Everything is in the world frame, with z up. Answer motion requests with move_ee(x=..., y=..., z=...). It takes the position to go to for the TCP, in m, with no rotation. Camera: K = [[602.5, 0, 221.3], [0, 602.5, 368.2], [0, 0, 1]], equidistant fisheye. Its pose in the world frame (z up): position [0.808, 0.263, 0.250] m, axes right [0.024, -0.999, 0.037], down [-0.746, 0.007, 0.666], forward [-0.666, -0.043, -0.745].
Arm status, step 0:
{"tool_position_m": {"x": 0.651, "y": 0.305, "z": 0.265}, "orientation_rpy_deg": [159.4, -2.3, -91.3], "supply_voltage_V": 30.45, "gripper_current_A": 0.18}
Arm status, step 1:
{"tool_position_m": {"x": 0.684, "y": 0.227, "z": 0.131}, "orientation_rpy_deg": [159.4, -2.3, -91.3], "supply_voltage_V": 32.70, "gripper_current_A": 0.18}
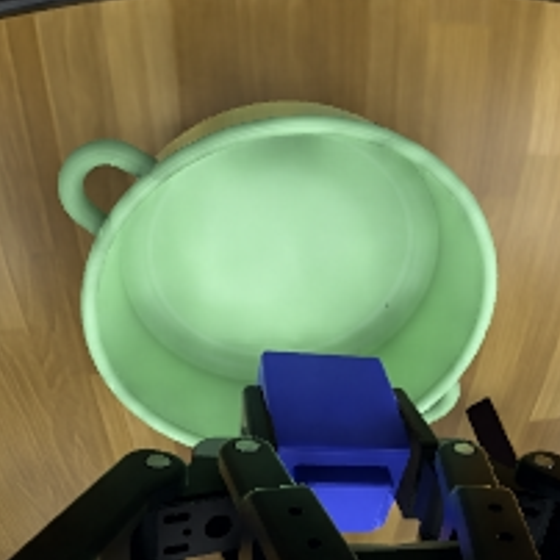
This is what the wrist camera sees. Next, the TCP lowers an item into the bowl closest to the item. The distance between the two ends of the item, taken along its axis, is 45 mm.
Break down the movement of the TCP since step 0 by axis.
{"x": 0.033, "y": -0.078, "z": -0.134}
